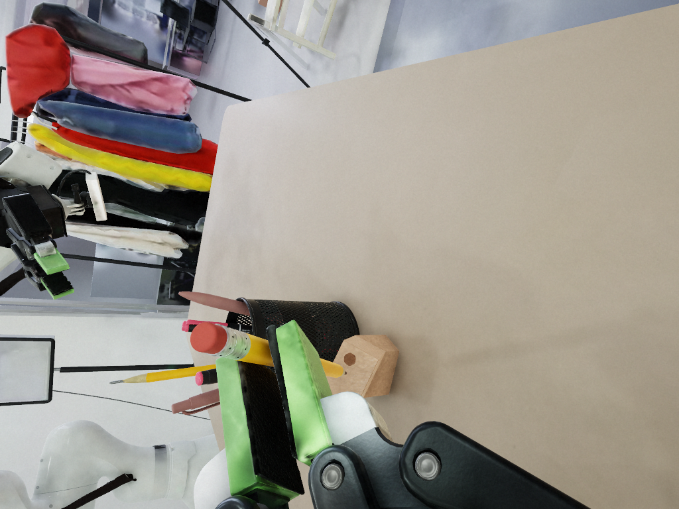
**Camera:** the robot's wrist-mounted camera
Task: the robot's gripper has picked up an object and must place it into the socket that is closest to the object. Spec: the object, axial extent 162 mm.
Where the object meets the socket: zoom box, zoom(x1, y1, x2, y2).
zoom(300, 310, 400, 410)
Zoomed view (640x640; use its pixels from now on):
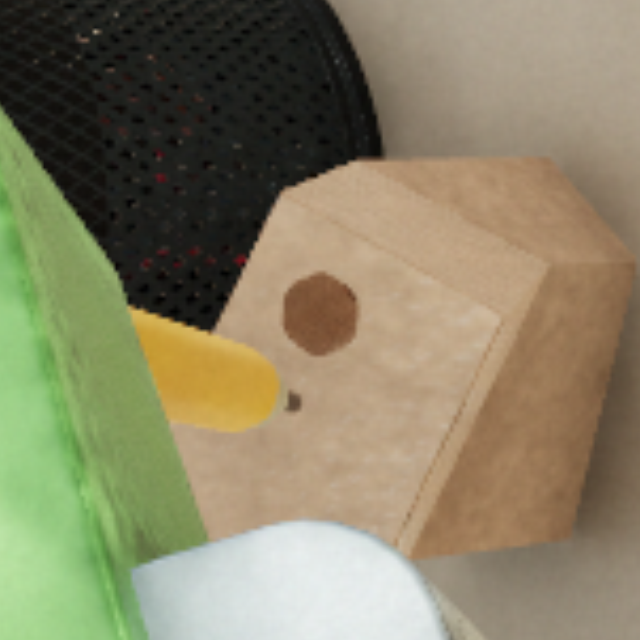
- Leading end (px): (294, 403)
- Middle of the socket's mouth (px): (320, 314)
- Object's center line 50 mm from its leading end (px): (171, 371)
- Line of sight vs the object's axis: 12°
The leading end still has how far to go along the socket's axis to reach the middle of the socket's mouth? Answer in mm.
Hard to tell from nearly end-on: roughly 0 to 9 mm. A look from the side would settle it.
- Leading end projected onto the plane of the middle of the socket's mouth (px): (304, 394)
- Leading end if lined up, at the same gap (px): (310, 321)
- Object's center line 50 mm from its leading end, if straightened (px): (162, 516)
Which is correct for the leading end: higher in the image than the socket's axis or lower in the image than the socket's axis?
Lower
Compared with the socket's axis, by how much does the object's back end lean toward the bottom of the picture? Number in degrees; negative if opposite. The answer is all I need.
-12
